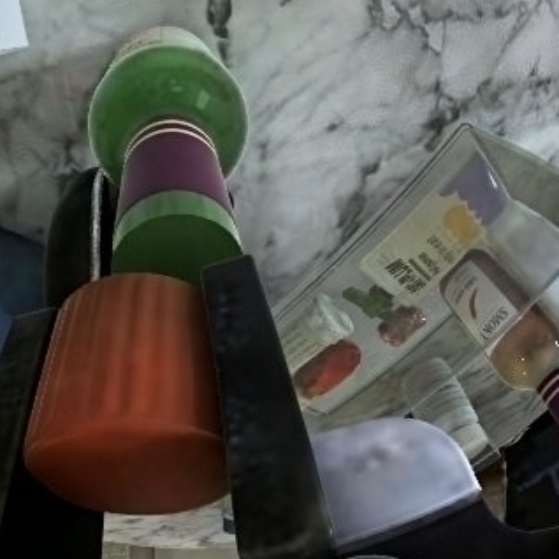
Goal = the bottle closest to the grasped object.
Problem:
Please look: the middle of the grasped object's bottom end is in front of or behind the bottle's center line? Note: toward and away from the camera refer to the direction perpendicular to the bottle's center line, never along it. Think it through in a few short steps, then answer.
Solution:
Leading end at (142, 338), bottle at (178, 273)
Gap along the axis ≈ 10.2 mm
Pushed straight on, it lands at (143, 292)
Its miss has a component of 19.2 px away from the viewer
Scale that way ≈ 5.07 px/mm
Offset = 19.2 / 5.07 = 3.8 mm
Answer: Behind

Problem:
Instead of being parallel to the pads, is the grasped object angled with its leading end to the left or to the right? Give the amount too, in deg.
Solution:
0°

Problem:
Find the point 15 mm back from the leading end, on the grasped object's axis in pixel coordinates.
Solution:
(137, 430)

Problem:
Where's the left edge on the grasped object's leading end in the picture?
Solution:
(56, 335)

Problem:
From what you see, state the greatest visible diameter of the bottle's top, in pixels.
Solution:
135

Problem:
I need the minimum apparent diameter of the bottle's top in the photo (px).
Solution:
108

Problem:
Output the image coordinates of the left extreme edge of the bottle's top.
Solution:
(109, 273)

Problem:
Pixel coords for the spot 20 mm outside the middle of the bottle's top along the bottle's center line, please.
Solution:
(185, 374)

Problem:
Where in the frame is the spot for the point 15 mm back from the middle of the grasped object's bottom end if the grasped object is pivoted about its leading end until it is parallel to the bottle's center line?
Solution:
(139, 429)

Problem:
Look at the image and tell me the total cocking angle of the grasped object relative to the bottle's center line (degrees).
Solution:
2
